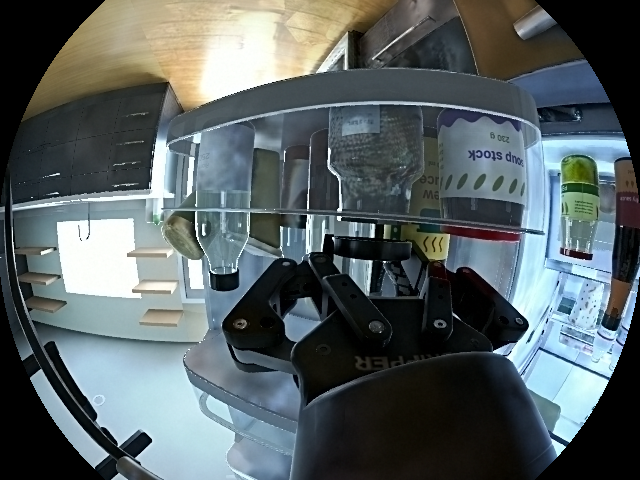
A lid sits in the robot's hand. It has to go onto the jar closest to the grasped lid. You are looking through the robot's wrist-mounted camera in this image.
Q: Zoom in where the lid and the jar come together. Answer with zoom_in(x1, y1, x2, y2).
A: zoom_in(300, 140, 430, 270)
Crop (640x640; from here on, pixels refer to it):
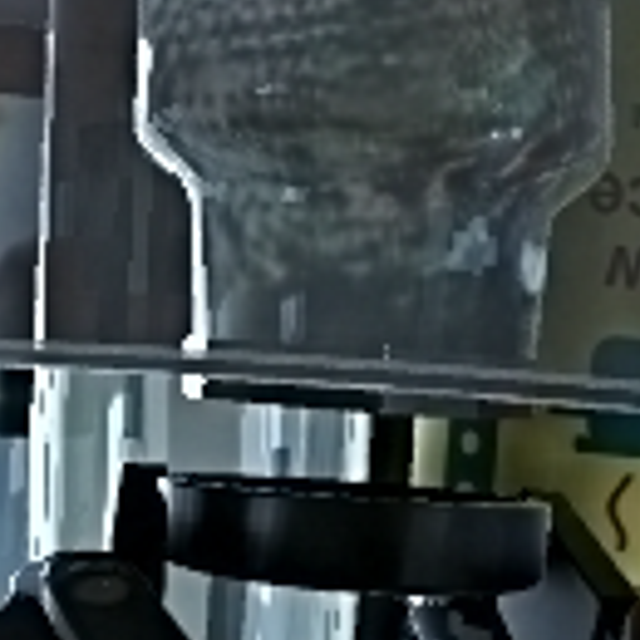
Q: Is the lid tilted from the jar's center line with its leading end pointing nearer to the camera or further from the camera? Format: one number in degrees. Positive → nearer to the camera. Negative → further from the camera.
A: -5
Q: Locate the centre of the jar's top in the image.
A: [360, 405]
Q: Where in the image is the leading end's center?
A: [353, 487]
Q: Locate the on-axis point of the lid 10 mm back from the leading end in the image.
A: [348, 554]
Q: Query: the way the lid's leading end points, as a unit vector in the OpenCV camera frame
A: [0.06, -1.00, -0.06]
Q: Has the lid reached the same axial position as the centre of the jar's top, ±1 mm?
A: No
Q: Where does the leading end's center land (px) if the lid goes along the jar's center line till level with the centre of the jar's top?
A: [360, 405]
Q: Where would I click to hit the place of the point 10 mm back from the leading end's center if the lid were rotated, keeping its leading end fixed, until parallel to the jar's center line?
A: [347, 554]
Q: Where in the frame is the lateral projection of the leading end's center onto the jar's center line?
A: [353, 487]
